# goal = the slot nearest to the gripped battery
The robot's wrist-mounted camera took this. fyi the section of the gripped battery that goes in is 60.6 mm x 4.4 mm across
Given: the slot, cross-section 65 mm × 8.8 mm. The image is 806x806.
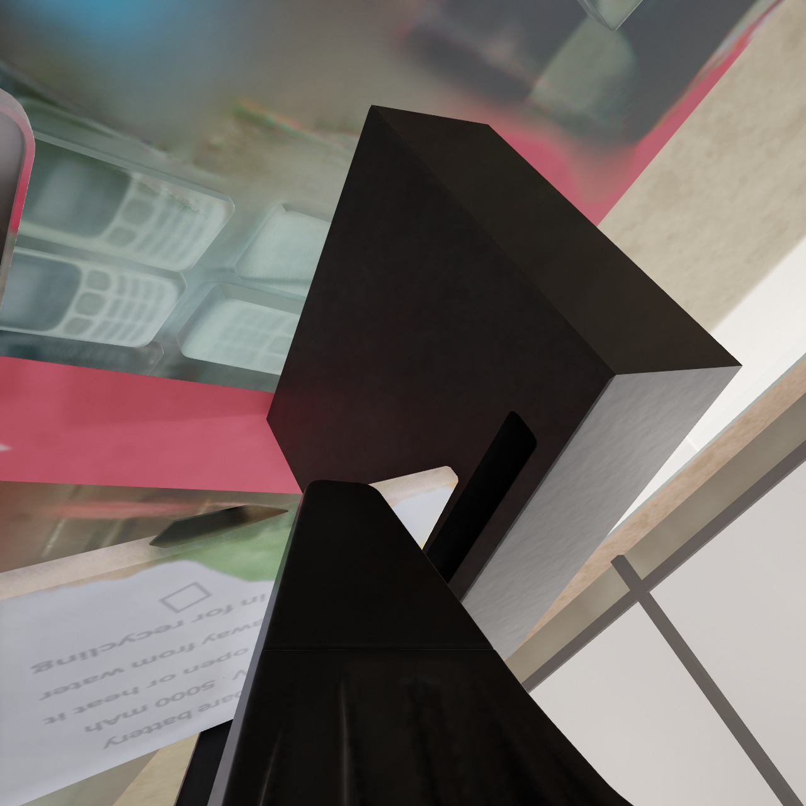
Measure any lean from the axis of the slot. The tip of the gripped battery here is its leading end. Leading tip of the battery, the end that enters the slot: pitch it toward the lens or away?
Toward the lens
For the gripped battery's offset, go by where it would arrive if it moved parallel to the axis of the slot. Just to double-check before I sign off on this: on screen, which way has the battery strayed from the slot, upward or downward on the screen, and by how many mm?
Downward, 5.2 mm
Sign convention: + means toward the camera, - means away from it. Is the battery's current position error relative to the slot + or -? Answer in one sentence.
The error is -.
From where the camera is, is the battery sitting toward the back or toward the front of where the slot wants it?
back
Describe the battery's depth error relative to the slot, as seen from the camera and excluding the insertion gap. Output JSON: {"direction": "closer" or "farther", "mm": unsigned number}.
{"direction": "farther", "mm": 2.3}
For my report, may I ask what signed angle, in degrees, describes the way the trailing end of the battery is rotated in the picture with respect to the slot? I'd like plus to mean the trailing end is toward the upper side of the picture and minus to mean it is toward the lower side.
-4°
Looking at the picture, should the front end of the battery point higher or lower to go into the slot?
lower
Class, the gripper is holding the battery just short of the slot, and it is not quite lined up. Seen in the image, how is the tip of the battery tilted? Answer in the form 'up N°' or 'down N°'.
up 4°
